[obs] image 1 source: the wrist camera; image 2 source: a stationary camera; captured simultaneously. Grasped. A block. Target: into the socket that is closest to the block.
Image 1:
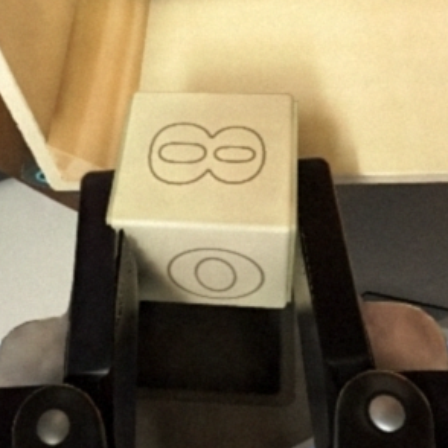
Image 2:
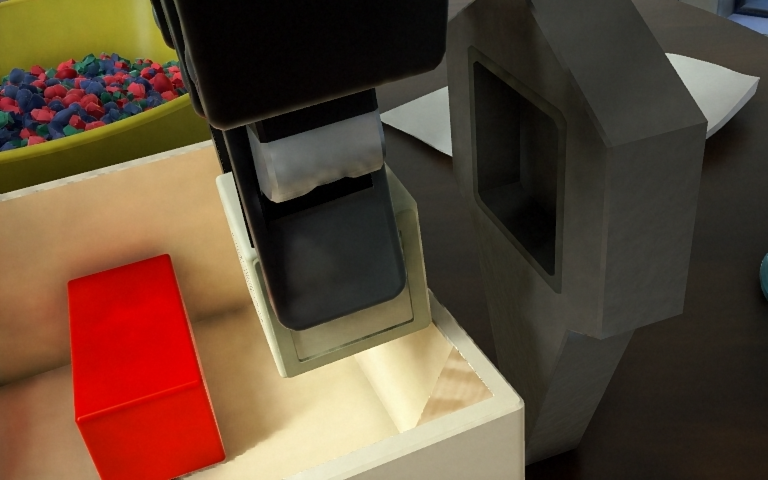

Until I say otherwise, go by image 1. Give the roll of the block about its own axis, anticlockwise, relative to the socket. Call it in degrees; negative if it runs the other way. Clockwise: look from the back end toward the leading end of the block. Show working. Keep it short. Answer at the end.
Across its leading end, its midline runs from (140, 237) to (292, 244)
Matched to the socket, that would run from (140, 239) to (292, 242)
So it's rolled about 2° clockwise
Final answer: -2
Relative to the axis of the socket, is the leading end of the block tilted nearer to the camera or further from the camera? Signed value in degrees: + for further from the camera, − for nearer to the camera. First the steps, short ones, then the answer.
Leading end at (215, 240)
20 mm back along its center line: (211, 185)
If it were straight, that would be at (213, 189)
The difference has a component of 4.4 px further from the camera
At about 4.79 px/mm, that's 4.4 / 4.79 = 0.9 mm
Its back end leans asin(0.9 / 20) = 3° that way, so its leading end points nearer to the camera
Final answer: -3
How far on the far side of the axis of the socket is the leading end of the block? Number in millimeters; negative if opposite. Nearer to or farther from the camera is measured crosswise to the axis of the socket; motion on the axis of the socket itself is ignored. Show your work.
Image 1: leading end at (215, 240), socket at (205, 319)
Image 2: leading end at (397, 226), socket at (512, 165)
Let g be the gap along the axis, d the offset away from image 1's camera, and s the offset to the right in image 1
s ≈ 2.8 mm
In image 1 it looks 15.3 mm out along the axis: 0.36 g + 0.93 d - 0.02 s = 15.3
In image 2 it looks 23.6 mm out along the axis: 0.92 g + 0.17 d + 0.34 s = 23.6
Solving: g = 23.2 mm, d = 7.5 mm
Final answer: 7.5
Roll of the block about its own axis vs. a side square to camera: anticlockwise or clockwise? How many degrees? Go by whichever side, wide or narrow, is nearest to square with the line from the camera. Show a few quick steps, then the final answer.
Across its leading end, its midline runs from (140, 237) to (292, 244)
Square to the camera, that would run from (140, 245) to (291, 236)
So it's rolled about 7° clockwise
Final answer: 7° clockwise
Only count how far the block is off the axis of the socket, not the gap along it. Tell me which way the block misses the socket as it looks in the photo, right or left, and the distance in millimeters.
Right, 2.8 millimeters
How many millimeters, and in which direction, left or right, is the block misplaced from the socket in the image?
2.8 mm, right
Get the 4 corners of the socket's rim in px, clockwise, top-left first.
(137, 251), (281, 257), (284, 395), (123, 386)
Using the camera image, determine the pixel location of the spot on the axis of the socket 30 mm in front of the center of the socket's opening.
(201, 261)
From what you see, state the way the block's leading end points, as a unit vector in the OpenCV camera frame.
[0.11, 0.58, 0.81]
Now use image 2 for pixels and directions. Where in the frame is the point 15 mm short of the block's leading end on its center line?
(322, 250)
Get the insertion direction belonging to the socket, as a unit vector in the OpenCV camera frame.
[0.94, -0.26, 0.21]
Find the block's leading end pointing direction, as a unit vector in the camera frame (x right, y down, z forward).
[0.93, -0.31, 0.20]
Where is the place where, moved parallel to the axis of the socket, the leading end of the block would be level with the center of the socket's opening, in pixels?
(508, 196)
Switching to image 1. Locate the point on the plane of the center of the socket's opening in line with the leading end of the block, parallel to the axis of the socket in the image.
(216, 286)
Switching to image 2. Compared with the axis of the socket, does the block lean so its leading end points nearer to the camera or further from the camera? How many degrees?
0°
